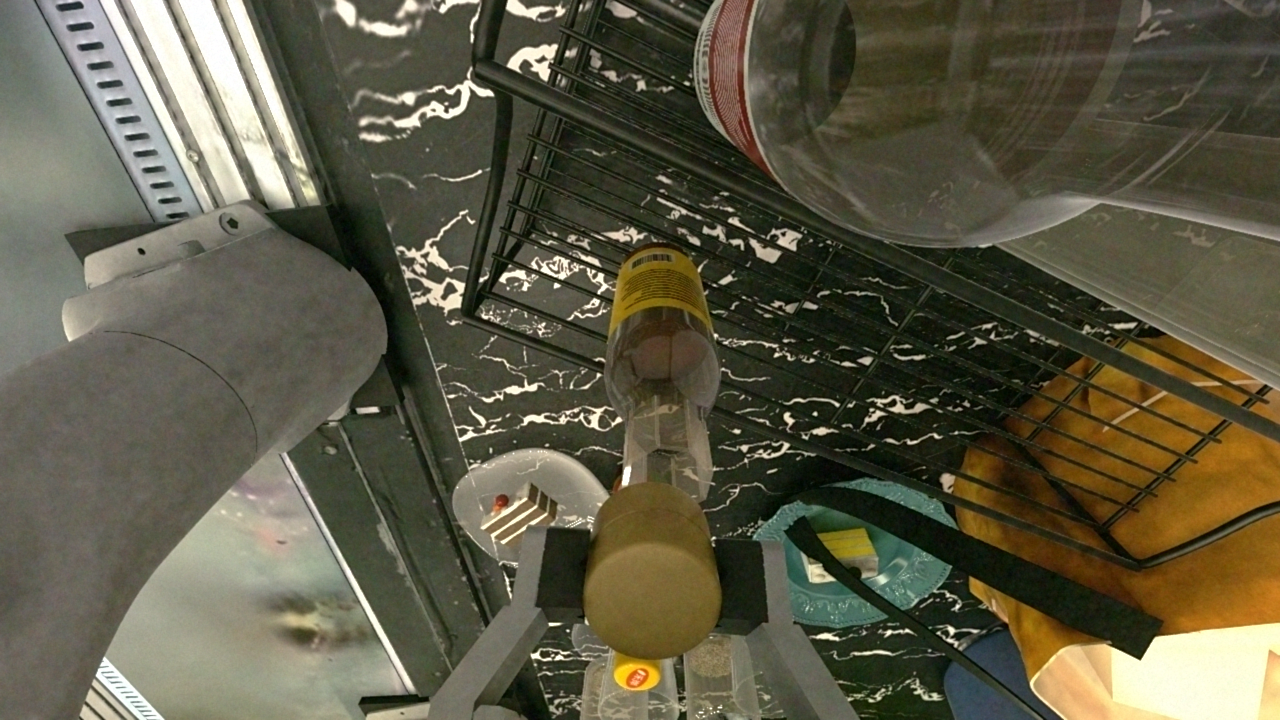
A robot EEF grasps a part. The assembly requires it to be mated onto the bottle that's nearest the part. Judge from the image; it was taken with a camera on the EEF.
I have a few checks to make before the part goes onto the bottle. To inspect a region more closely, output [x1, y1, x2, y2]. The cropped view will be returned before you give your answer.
[510, 410, 800, 700]
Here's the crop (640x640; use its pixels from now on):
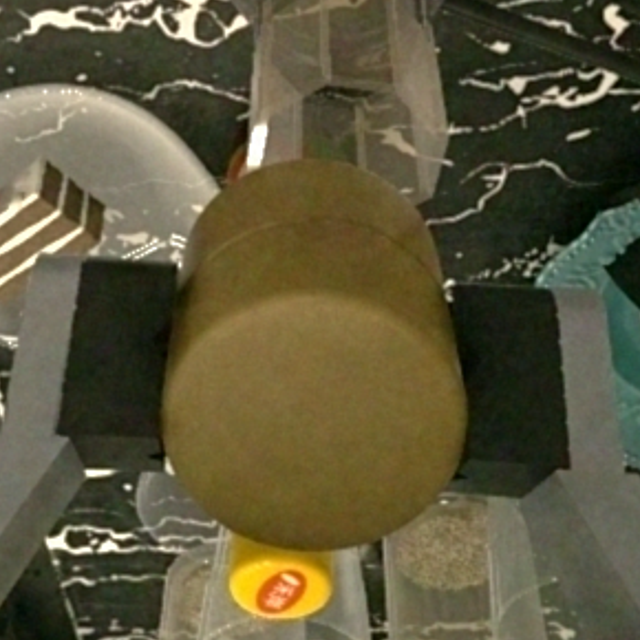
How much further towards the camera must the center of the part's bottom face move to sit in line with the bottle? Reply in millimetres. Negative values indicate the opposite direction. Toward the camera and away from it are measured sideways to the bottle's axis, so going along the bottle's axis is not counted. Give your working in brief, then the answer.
Leading end at [309, 272], bottle at [346, 155]
Gap along the axis ≈ 8.3 mm
Pushed straight on, it lands at [309, 219]
Its miss has a component of 63.8 px further from the camera
Scale that way ≈ 6.36 px/mm
Offset = 63.8 / 6.36 = 10.0 mm
=> 10.0
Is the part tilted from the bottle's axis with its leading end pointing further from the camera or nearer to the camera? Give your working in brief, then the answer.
Leading end at [309, 272]
20 mm back along its center line: [313, 387]
If it were straight, that would be at [309, 425]
The difference has a component of 32.8 px nearer to the camera
At about 6.74 px/mm, that's 32.8 / 6.74 = 4.9 mm
Its rear end leans asin(4.9 / 20) = 14° that way, so its leading end points further from the camera
=> further
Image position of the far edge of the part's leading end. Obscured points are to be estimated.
[312, 383]
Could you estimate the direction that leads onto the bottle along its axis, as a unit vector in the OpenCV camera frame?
[0.02, -0.48, 0.88]
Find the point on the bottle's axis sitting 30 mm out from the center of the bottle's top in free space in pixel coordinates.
[355, 370]
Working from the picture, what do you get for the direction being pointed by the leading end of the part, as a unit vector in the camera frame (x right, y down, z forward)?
[0.00, -0.25, 0.97]
